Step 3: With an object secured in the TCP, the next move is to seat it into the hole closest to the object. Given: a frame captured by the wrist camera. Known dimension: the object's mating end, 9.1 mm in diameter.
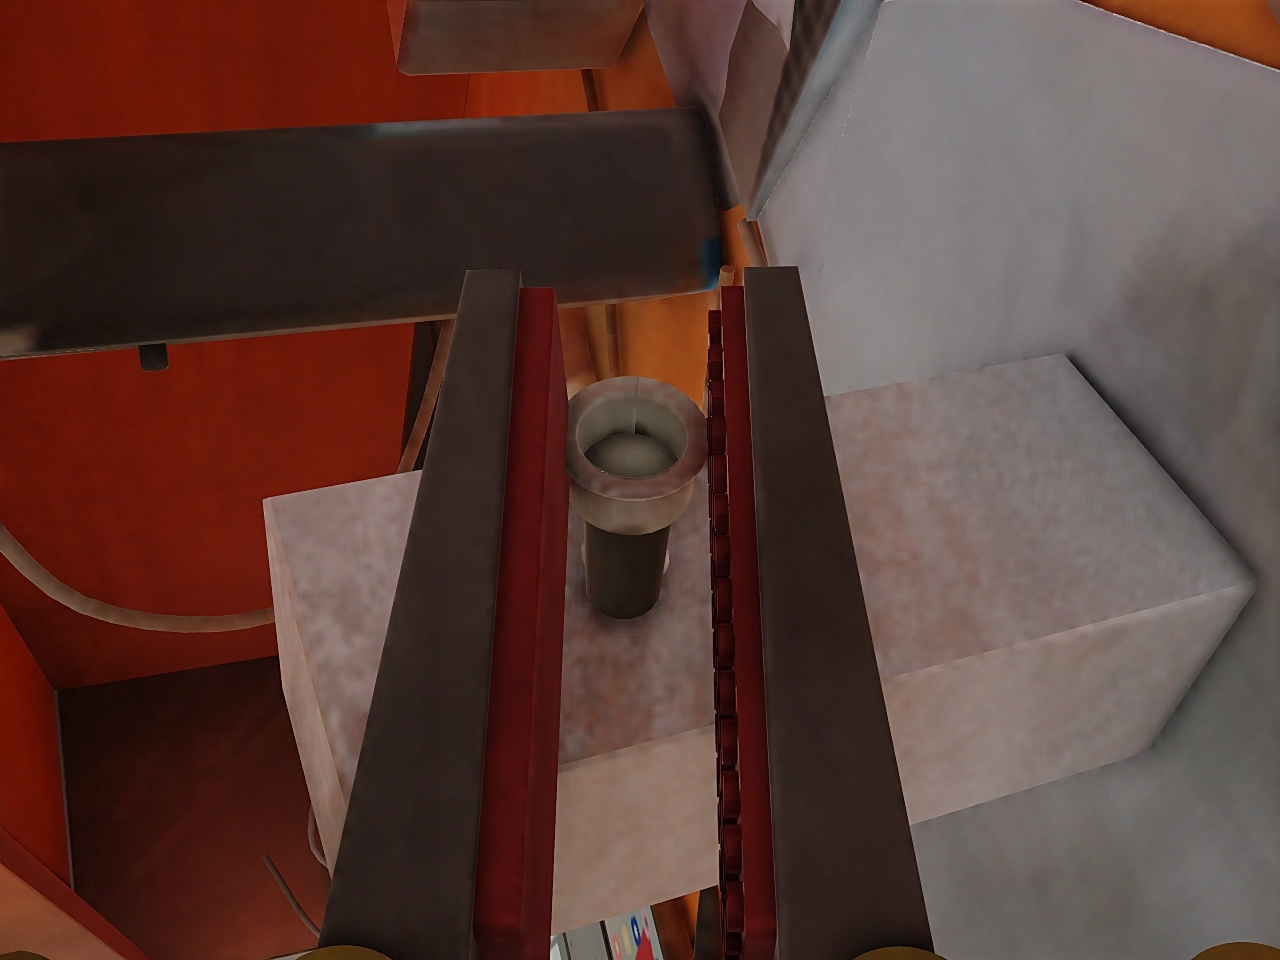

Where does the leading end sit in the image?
(622, 590)
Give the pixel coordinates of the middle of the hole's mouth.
(625, 554)
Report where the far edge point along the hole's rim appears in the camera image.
(631, 522)
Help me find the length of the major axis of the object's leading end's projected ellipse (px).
74
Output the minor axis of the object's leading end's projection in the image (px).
62
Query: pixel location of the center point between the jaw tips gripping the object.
(635, 384)
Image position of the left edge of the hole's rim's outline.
(581, 546)
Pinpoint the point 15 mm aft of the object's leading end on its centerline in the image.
(627, 510)
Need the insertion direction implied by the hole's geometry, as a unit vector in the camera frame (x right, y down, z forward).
[-0.12, 0.70, 0.71]
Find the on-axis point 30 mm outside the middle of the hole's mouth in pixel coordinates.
(659, 356)
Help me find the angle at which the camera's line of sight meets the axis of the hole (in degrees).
42
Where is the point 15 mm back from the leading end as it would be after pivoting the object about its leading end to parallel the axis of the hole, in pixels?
(639, 497)
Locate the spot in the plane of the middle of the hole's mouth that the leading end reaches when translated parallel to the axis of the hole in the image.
(621, 599)
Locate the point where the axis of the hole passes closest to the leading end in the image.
(627, 544)
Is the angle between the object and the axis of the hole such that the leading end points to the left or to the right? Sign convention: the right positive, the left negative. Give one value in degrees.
4
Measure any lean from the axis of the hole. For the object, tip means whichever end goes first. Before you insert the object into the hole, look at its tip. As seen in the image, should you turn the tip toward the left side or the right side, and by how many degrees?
The left side, 4 degrees
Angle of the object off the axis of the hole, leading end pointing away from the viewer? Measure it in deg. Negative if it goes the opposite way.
7
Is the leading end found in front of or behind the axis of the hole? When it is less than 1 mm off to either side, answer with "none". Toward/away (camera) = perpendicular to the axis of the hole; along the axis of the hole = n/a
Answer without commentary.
in front
